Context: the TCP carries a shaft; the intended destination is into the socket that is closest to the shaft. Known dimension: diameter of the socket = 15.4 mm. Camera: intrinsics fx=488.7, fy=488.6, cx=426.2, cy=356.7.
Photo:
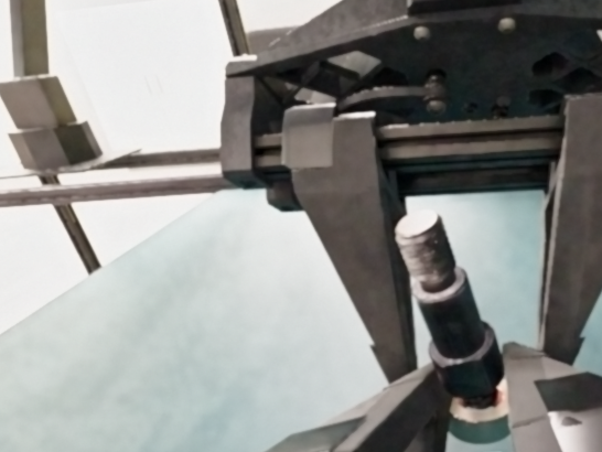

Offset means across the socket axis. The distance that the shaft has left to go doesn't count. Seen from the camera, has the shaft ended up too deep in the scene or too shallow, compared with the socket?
Too shallow

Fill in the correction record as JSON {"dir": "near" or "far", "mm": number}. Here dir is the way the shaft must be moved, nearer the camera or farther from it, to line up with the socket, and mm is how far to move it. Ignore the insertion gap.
{"dir": "far", "mm": 3.6}
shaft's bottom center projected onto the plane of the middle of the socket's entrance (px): (481, 403)

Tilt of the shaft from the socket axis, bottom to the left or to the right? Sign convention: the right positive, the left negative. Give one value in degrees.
12

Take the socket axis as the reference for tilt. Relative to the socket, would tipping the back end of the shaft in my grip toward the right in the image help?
Yes
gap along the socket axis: 2.3 mm
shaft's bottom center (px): (481, 397)
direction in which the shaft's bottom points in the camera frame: [0.30, 0.67, 0.68]
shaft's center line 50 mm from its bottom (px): (436, 277)
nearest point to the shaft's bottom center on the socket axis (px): (479, 390)

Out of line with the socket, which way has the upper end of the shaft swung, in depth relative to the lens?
Toward the lens

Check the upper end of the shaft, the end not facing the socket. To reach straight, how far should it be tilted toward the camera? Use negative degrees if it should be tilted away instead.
-12°
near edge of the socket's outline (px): (480, 411)
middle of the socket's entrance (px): (479, 396)
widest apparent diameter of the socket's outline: 46 px
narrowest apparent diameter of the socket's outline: 29 px
